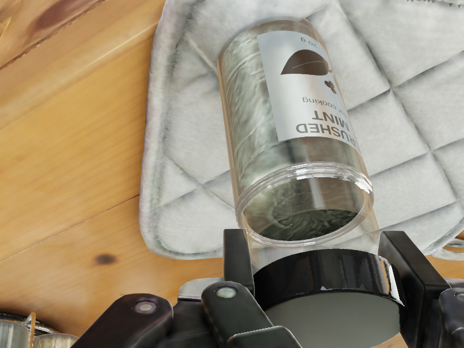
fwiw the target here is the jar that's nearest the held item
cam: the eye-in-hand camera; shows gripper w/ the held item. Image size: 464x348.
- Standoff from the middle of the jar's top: 11.7 mm
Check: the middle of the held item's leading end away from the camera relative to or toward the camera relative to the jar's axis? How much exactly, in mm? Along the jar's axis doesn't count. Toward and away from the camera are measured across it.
5.5 mm away
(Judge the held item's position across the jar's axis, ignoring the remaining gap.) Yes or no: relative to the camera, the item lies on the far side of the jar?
Yes
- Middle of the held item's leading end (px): [321, 288]
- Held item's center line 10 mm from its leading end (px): [326, 320]
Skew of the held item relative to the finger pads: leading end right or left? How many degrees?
1.2° left
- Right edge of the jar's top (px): [380, 231]
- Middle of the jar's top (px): [312, 245]
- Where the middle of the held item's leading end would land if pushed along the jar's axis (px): [314, 253]
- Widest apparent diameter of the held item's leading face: 155 px
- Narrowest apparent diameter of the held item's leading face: 71 px
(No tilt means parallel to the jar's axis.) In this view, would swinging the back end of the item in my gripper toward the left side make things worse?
Yes
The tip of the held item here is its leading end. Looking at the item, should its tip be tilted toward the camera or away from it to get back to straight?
toward
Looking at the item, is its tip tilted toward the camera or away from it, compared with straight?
away
